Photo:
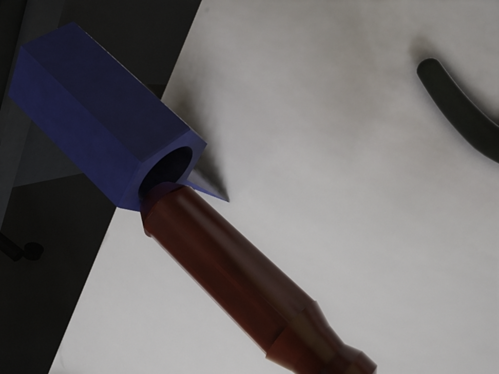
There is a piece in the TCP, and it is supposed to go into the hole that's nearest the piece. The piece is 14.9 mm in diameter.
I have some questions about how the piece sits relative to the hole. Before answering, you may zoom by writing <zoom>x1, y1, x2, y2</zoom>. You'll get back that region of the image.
<zoom>80, 74, 380, 374</zoom>
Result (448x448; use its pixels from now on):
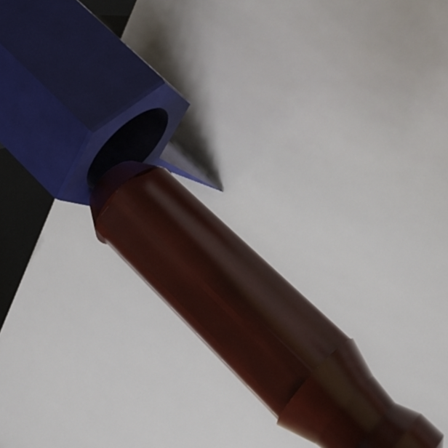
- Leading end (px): (111, 183)
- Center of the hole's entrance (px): (128, 149)
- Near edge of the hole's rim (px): (114, 132)
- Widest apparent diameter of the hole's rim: 108 px
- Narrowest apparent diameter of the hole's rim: 41 px
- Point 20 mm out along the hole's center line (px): (221, 238)
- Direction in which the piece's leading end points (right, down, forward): [-0.70, -0.59, 0.40]
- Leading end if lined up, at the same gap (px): (133, 153)
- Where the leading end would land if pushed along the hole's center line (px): (107, 178)

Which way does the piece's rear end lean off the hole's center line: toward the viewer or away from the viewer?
Toward

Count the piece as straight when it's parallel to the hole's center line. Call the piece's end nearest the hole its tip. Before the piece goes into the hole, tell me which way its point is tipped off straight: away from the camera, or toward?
Away

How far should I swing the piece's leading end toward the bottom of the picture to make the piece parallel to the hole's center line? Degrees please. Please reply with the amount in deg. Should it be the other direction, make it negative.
-0.7

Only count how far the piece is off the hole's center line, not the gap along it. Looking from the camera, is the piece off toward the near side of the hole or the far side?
Far side
